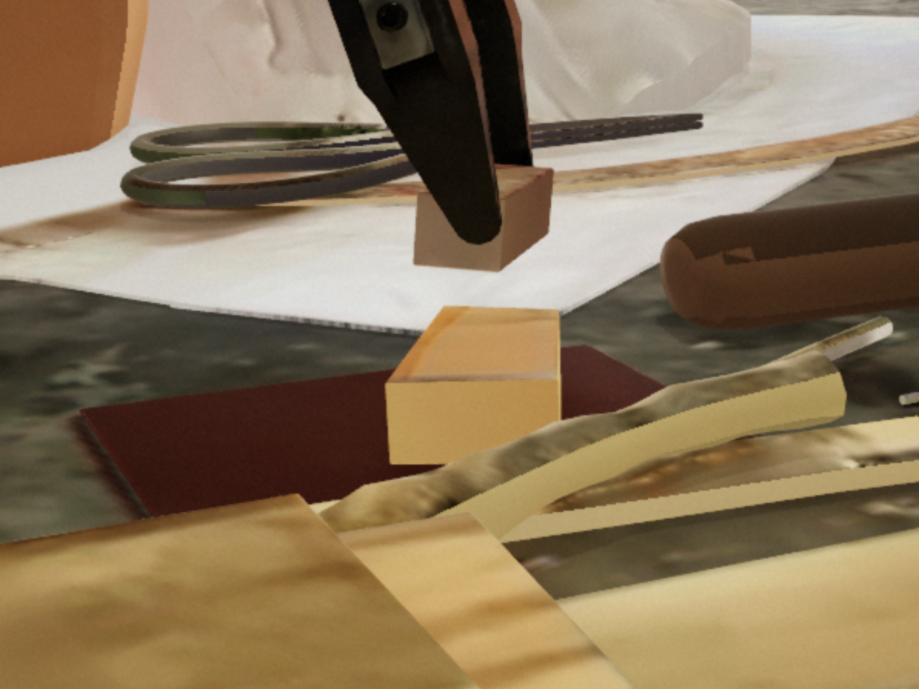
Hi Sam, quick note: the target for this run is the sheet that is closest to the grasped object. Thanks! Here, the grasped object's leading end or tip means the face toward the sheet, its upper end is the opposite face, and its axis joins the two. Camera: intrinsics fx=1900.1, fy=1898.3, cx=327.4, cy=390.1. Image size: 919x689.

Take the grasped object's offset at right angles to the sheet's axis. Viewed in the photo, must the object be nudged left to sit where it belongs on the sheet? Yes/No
Yes

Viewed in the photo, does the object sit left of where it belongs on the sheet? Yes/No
No

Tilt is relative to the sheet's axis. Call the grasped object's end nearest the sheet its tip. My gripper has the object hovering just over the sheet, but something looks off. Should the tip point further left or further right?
Further right.

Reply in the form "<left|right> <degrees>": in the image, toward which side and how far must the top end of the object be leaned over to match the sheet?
left 6

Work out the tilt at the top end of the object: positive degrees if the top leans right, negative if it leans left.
+6°

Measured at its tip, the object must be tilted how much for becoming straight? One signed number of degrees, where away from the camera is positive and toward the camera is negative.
+3°

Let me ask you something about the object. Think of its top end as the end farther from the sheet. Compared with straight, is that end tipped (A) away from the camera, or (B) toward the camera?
A

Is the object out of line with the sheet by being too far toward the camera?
Yes
